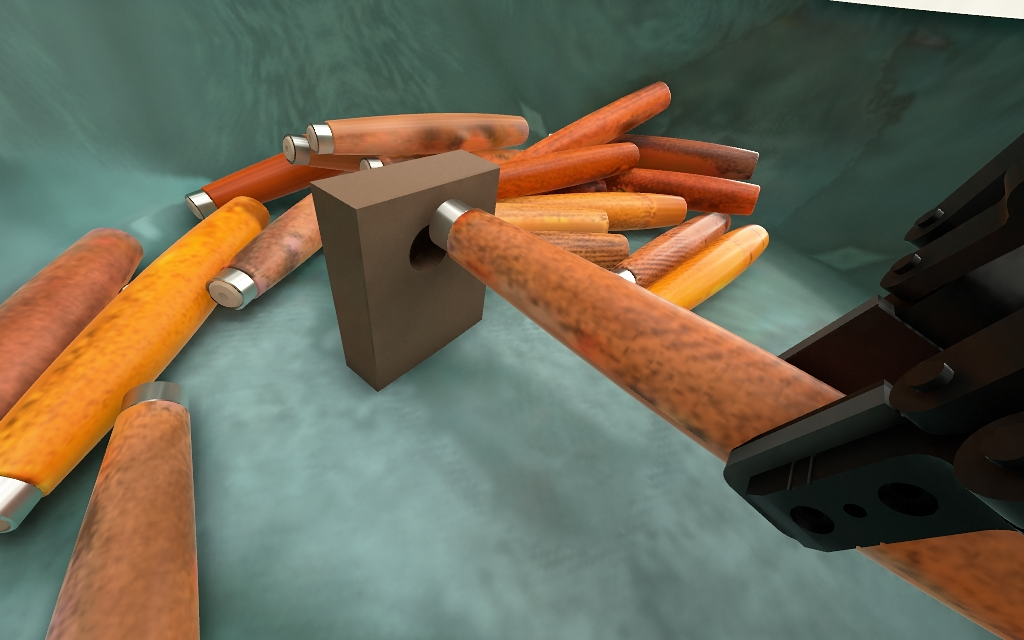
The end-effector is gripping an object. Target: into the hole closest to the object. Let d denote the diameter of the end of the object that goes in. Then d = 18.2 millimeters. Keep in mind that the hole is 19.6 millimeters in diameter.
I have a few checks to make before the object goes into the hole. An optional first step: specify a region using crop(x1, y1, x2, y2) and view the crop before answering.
crop(410, 100, 660, 350)
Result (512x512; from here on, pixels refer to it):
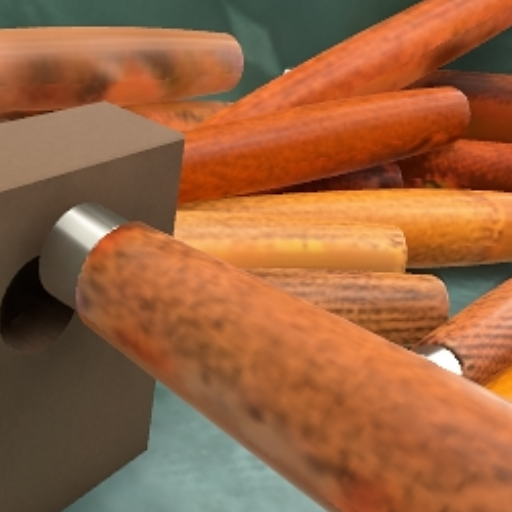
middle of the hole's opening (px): (41, 304)
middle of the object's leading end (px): (70, 246)
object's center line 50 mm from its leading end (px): (303, 391)
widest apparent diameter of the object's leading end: 99 px
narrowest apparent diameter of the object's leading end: 61 px
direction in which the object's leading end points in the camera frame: [-0.77, -0.53, 0.35]
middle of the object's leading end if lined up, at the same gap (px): (48, 308)
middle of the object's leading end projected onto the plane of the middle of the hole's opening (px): (62, 242)
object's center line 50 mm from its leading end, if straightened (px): (309, 373)

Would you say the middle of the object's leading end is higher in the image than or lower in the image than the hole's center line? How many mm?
higher, 11.3 mm

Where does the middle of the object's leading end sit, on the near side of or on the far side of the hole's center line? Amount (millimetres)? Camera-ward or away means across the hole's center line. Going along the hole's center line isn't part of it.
near side, 2.5 mm

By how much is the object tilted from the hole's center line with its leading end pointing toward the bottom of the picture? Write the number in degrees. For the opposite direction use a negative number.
-3

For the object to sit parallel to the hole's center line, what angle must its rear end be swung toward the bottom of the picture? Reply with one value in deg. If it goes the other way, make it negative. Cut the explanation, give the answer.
-3

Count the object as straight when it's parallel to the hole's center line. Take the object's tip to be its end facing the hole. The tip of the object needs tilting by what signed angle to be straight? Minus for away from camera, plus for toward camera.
-2°

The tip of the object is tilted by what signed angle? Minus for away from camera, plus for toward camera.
+2°
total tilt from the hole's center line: 4°
